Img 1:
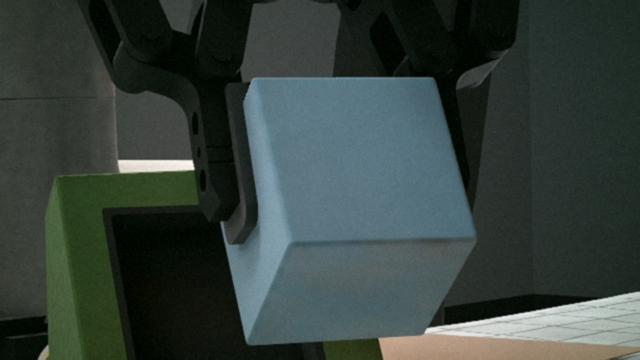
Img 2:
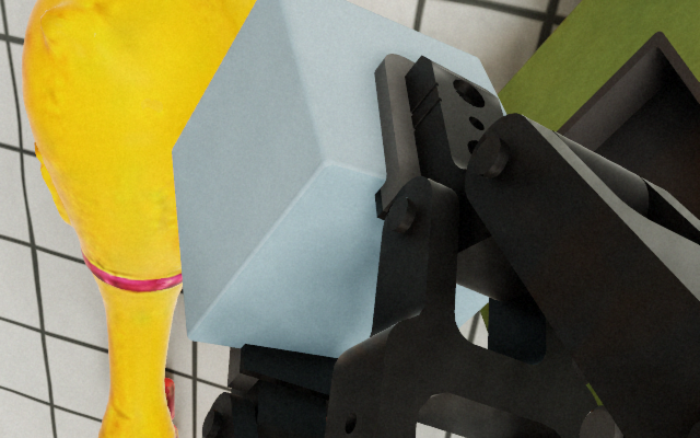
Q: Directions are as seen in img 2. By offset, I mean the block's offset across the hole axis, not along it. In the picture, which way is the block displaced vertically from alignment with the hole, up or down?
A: Down
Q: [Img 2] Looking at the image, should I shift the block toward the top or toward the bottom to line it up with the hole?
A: Shift it toward the top of the image.
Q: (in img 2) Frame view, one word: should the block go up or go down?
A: up
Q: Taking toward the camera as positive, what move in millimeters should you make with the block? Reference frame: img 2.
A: 19 mm
